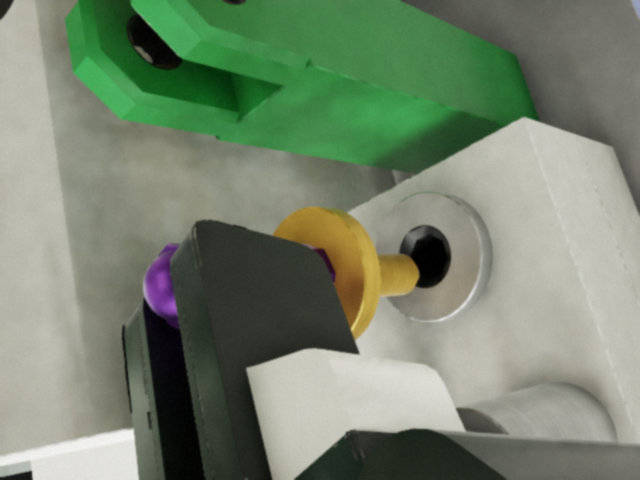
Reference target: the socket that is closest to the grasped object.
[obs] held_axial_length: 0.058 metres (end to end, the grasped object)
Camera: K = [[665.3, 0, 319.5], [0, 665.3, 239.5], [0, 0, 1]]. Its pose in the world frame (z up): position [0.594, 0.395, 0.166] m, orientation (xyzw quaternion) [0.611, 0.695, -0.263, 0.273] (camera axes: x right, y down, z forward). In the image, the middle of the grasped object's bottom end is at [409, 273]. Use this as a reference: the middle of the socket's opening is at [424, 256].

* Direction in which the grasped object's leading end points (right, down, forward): [0.69, 0.01, 0.72]
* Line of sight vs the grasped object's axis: 36 degrees
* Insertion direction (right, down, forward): [0.70, 0.03, 0.71]
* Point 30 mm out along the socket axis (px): [318, 254]
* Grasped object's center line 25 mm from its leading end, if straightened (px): [320, 274]
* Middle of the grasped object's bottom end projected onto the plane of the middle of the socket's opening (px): [419, 273]
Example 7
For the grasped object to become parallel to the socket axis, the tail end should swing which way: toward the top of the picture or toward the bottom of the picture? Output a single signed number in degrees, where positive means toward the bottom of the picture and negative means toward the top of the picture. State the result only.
-1
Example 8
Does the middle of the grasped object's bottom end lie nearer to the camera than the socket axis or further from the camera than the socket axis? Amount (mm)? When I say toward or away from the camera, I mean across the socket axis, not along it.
1 mm further
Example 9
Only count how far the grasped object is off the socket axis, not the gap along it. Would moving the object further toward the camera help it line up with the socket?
Yes
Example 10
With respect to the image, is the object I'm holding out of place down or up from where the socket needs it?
down
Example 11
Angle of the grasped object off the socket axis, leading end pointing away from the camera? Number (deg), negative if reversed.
+1
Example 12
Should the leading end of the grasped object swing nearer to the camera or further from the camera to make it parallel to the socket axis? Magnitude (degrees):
1 degree nearer
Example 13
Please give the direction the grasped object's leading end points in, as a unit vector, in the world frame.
[-0.02, -0.02, -1.00]
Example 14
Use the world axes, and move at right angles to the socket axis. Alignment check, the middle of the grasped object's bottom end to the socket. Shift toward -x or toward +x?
-x
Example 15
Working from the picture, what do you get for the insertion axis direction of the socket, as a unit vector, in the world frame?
[0.00, 0.00, -1.00]
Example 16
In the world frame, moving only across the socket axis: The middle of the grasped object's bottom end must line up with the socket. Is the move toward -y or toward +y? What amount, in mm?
1 mm +y
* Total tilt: 2 degrees
